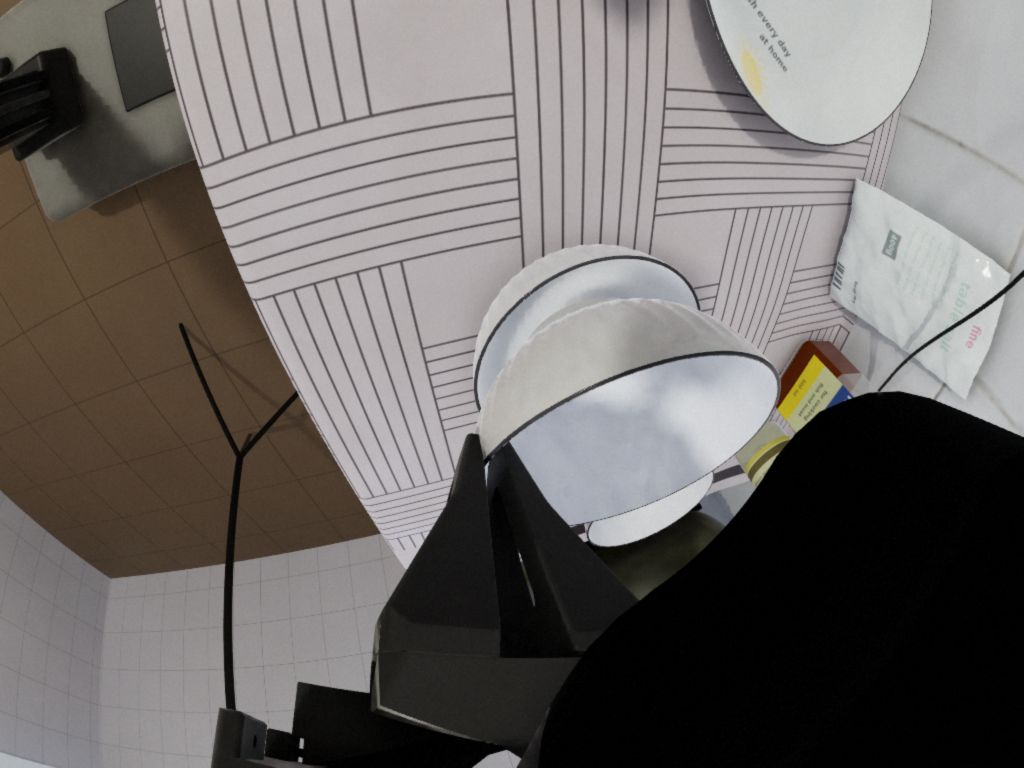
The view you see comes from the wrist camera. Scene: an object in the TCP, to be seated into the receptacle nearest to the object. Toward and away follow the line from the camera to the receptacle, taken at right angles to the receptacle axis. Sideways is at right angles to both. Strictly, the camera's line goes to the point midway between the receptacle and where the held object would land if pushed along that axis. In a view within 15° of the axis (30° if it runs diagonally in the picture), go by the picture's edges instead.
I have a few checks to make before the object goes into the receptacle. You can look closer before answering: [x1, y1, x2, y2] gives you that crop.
[280, 80, 790, 590]
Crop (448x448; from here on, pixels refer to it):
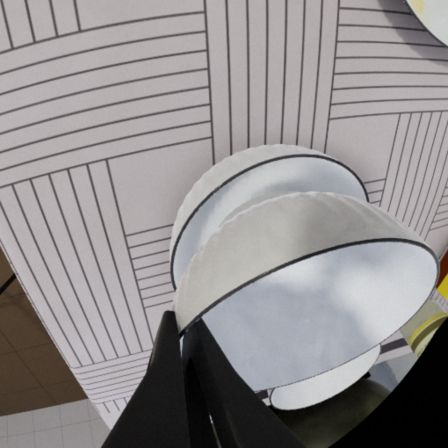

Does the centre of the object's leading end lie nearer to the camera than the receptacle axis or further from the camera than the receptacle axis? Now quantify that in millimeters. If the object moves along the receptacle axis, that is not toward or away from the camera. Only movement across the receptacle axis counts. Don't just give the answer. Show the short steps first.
Leading end at [268, 233], receptacle at [278, 252]
Gap along the axis ≈ 7.7 mm
Pushed straight in, it lands at [262, 224]
Its miss has a component of 32.5 px nearer to the camera
Scale that way ≈ 1.34 px/mm
Offset = 32.5 / 1.34 = 24.3 mm
Answer: 24.3 mm nearer

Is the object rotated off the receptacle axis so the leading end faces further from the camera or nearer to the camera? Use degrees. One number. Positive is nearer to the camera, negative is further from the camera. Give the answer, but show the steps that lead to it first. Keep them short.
If it were straight, the object would be seen about 46° from end-on
It's seen about 53° from end-on
Its rear end leans 53 - 46 = 7° further from the camera, so its leading end points nearer to the camera
Answer: 7

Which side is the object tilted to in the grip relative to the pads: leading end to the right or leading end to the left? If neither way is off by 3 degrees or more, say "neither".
left

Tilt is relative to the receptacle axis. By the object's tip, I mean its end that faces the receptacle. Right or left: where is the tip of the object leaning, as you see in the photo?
right

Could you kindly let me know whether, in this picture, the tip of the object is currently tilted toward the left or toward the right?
The tip is tilted toward the right.

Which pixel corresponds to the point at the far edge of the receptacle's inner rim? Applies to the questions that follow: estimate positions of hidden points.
[308, 301]

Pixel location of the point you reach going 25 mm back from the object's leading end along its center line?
[287, 276]

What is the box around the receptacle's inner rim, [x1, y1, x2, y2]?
[173, 157, 367, 323]

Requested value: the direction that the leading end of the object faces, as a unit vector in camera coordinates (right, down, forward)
[-0.22, -0.78, 0.58]

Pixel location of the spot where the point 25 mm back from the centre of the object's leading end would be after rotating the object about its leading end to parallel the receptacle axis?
[291, 269]

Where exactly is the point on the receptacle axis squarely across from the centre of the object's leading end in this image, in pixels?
[284, 262]
